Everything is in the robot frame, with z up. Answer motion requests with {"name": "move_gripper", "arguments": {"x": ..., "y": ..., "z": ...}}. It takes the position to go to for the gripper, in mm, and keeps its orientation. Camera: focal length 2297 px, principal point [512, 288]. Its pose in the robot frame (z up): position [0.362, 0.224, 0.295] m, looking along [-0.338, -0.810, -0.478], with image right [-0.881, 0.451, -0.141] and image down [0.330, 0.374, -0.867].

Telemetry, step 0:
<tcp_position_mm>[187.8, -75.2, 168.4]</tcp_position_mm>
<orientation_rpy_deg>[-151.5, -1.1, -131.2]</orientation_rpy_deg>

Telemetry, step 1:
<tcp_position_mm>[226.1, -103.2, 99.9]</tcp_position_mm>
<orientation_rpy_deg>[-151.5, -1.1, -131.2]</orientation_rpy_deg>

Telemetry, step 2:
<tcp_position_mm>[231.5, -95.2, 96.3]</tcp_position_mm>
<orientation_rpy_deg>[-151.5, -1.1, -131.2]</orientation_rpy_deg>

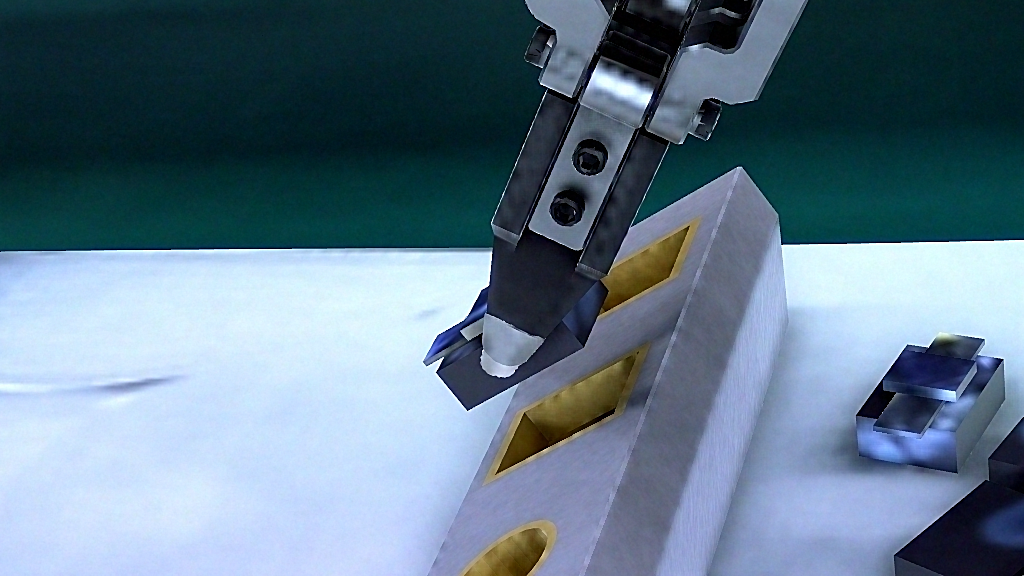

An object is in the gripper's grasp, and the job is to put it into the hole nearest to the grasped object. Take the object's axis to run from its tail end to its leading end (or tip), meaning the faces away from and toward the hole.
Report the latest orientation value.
[-151.5, -1.1, -131.2]

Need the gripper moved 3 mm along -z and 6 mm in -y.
{"name": "move_gripper", "arguments": {"x": 231.5, "y": -101.2, "z": 93.3}}
